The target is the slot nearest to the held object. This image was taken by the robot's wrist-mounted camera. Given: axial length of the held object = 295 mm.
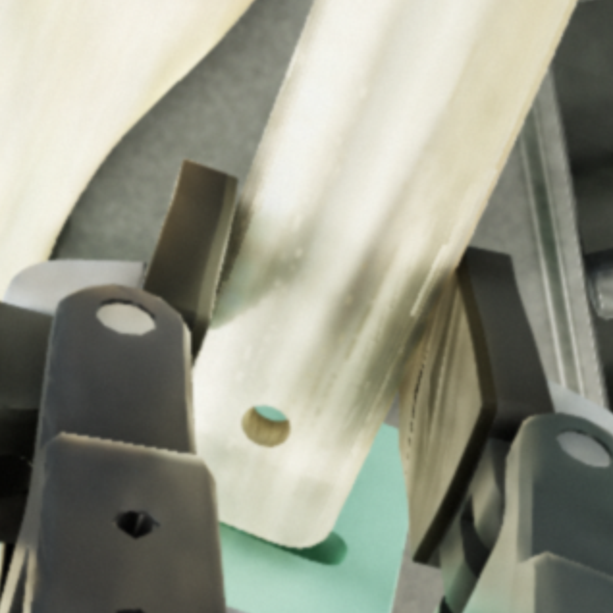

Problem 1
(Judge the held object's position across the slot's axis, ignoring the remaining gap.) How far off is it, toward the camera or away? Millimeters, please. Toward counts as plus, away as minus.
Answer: +3.4 mm

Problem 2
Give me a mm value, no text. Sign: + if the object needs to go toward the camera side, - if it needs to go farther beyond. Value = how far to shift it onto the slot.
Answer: -3.4

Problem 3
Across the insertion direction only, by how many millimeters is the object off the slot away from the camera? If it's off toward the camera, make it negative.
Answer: -3.4 mm

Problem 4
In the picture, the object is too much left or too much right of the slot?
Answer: Too much left
